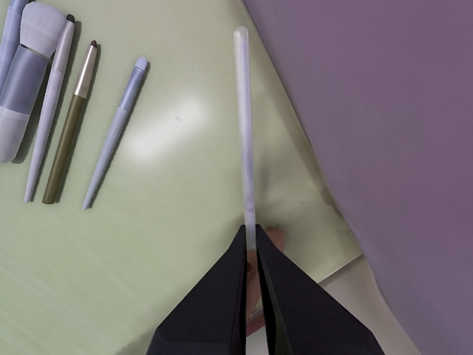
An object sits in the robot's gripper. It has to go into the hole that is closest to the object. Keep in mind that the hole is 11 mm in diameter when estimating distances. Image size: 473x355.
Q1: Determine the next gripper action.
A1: Tilt the object's back end 3.3 deg right and 6.9 deg to the far side, pivoting on its leading end. Shift the object 5 mm left. Then push it straight in.
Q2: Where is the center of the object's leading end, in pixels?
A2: (251, 248)
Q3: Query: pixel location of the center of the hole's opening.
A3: (244, 266)
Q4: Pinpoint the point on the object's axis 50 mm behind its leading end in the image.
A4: (248, 184)
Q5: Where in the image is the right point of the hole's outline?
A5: (252, 267)
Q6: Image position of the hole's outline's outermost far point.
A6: (244, 261)
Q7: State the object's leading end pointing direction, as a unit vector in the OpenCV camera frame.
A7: [0.07, 0.95, 0.29]
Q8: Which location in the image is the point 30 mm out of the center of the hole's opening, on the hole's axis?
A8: (245, 229)
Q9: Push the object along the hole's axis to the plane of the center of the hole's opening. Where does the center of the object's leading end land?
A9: (251, 267)
